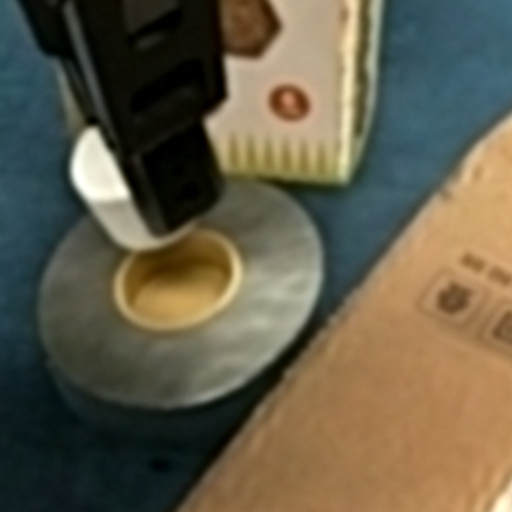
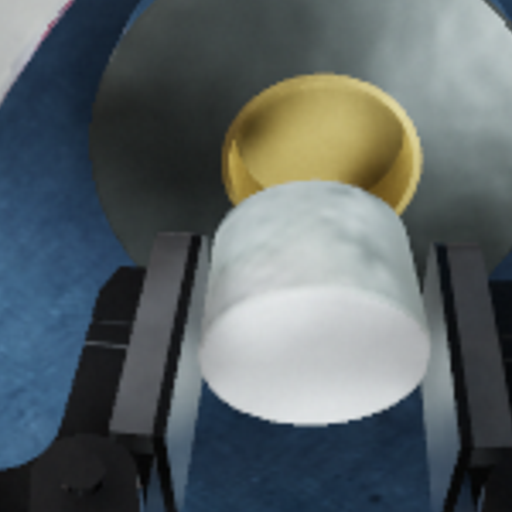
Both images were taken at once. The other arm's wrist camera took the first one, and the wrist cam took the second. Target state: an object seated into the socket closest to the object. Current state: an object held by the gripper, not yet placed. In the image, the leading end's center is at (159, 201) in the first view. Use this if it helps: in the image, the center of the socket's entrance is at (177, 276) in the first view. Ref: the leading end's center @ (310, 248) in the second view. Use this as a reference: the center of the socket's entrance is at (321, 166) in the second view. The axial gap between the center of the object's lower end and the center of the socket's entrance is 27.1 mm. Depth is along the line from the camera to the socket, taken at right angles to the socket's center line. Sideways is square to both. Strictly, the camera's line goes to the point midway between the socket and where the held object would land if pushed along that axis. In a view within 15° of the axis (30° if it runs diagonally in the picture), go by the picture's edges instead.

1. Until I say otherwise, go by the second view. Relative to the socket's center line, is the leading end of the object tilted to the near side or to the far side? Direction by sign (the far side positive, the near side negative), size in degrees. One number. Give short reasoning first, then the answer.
Leading end at (310, 248)
20 mm back along its center line: (314, 348)
If it were straight, that would be at (313, 327)
The difference has a component of 23.2 px to the far side
At about 5.26 px/mm, that's 23.2 / 5.26 = 4.4 mm
Its tail end leans asin(4.4 / 20) = 13° that way, so its leading end points to the near side
Final answer: -13
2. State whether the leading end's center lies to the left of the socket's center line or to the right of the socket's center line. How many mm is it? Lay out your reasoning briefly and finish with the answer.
Leading end at (310, 248), socket at (321, 166)
Gap along the axis ≈ 27.1 mm
Pushed straight in, it lands at (308, 165)
Its miss has a component of 13.4 px left
Scale that way ≈ 5.38 px/mm
Offset = 13.4 / 5.38 = 2.5 mm
Final answer: Left, 2.5 mm
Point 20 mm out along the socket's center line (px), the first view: (166, 225)
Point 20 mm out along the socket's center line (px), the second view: (324, 224)
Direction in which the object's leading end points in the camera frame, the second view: [-0.01, -0.57, 0.82]
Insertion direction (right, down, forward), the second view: [0.01, -0.37, 0.93]
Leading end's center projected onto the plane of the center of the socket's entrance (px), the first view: (173, 271)
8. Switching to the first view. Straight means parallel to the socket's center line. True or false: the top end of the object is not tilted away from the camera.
True
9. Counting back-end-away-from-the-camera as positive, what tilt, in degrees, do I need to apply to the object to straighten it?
5 degrees
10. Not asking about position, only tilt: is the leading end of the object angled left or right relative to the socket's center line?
Right
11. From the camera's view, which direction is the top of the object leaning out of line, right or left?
Left
